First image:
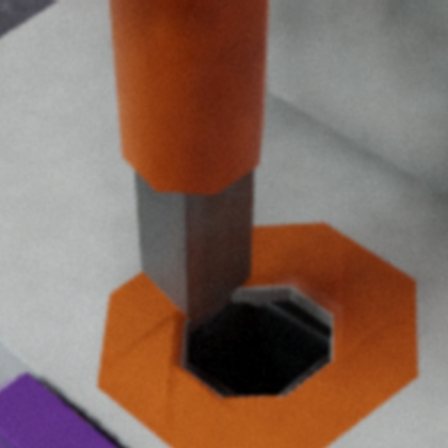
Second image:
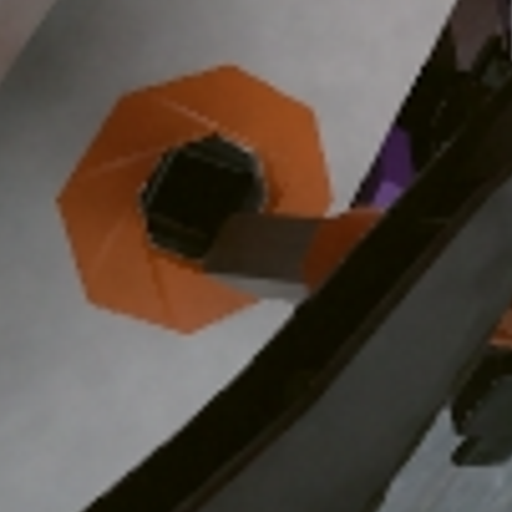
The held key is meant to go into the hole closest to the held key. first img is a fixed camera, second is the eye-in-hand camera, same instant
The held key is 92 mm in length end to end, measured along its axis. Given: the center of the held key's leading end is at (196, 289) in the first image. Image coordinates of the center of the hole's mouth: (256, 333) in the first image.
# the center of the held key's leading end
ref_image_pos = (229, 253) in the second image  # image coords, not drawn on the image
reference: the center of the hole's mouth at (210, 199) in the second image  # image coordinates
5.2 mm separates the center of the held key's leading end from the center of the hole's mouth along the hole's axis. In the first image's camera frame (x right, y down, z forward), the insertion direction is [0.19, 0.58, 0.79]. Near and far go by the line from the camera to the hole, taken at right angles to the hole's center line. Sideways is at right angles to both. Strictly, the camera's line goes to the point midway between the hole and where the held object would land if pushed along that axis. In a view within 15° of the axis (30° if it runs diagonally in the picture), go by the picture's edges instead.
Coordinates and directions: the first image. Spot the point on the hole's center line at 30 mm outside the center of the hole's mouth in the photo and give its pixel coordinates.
(231, 93)
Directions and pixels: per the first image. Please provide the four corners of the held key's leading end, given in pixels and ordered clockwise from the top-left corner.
(149, 286), (201, 251), (243, 293), (190, 329)
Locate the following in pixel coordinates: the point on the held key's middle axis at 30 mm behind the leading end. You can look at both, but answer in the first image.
(192, 76)
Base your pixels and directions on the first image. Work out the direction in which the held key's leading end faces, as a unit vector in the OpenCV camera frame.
[0.10, 0.44, 0.89]
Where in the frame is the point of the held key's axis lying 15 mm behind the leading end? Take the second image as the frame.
(308, 260)
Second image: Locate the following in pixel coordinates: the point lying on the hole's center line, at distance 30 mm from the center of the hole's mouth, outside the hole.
(341, 249)
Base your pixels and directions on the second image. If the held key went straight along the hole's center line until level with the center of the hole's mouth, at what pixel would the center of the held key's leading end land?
(209, 245)
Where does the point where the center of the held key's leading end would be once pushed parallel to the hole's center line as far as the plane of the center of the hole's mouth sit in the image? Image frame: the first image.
(201, 325)
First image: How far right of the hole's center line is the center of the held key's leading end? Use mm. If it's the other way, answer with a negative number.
-5.5
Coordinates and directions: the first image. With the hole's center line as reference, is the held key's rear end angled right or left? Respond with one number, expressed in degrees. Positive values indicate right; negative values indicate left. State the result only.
4
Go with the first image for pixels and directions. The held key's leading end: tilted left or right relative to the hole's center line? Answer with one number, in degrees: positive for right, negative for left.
-4
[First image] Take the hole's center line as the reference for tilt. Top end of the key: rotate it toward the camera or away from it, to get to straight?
Away
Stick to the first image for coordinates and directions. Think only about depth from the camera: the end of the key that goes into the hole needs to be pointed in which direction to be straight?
Toward the camera
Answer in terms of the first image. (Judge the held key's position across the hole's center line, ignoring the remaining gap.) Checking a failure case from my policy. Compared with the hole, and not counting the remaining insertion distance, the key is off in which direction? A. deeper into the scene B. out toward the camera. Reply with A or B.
A
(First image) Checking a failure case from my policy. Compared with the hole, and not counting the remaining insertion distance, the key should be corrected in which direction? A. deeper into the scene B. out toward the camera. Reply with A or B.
B
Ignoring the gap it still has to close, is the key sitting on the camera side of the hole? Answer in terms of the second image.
No
